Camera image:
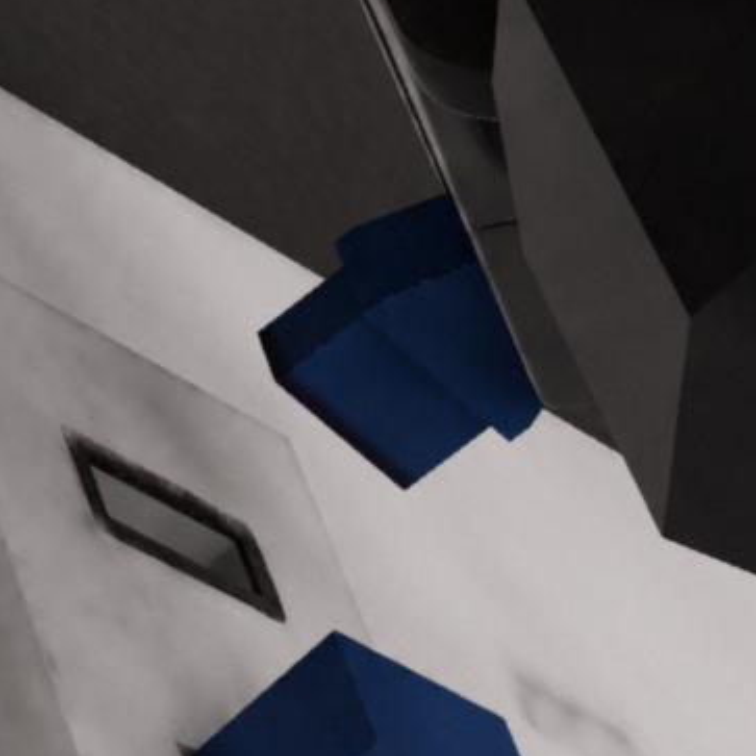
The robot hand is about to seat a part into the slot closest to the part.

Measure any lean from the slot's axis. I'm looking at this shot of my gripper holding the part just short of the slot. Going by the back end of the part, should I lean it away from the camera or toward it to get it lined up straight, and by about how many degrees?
Toward the camera, 5°
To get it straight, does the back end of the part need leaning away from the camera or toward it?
Toward the camera
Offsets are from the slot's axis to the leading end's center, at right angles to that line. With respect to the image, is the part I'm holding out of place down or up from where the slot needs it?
down
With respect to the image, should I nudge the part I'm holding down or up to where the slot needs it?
up
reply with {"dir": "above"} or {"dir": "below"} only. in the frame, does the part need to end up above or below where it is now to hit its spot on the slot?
{"dir": "above"}
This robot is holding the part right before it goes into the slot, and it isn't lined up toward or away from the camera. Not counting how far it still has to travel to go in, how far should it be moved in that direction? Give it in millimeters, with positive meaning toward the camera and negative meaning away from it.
+1.4 mm
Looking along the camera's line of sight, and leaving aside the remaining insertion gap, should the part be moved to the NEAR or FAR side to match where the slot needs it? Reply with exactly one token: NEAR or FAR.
NEAR
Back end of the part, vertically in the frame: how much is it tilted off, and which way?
5°, down
